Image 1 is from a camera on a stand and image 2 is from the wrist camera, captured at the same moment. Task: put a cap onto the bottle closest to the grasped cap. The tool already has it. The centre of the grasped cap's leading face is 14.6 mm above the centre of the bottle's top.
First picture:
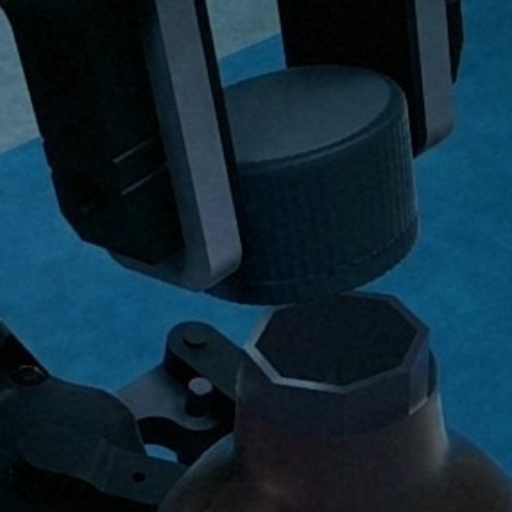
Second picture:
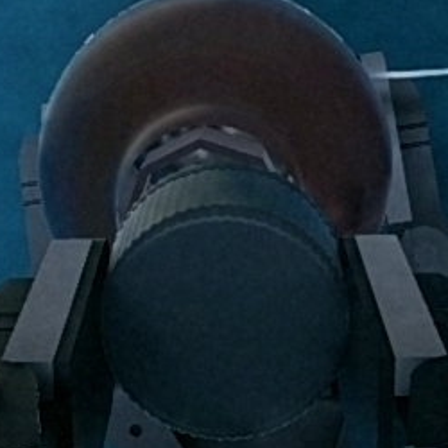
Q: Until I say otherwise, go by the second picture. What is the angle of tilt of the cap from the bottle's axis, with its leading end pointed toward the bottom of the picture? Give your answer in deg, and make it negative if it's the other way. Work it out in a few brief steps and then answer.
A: Leading end at [225, 270]
10 mm back along its center line: [224, 299]
If it were straight, that would be at [224, 290]
The difference has a component of 9.8 px toward the bottom of the picture
At about 8.0 px/mm, that's 9.8 / 8.0 = 1.2 mm
Its rear end leans asin(1.2 / 10) = 7° that way, so its leading end points toward the top of the picture
Answer: -7

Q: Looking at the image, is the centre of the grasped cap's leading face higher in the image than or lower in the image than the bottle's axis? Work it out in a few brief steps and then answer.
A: Leading end at [225, 270], bottle at [207, 223]
Gap along the axis ≈ 14.6 mm
Pushed straight on, it lands at [226, 245]
Its miss has a component of 21.8 px toward the bottom of the picture
Scale that way ≈ 6.93 px/mm
Offset = 21.8 / 6.93 = 3.1 mm
Answer: lower
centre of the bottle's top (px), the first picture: [334, 338]
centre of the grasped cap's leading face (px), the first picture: [300, 247]
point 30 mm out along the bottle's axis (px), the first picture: [330, 139]
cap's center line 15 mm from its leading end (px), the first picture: [285, 140]
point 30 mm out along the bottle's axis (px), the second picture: [201, 275]
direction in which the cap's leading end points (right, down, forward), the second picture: [0.02, -0.22, 0.97]
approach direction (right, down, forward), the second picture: [0.03, -0.10, 0.99]
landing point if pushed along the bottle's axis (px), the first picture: [303, 338]

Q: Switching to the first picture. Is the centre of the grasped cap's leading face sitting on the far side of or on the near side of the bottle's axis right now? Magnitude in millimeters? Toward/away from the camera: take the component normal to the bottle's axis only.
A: far side, 0.4 mm

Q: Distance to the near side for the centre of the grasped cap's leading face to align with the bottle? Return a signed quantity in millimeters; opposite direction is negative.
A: 0.4
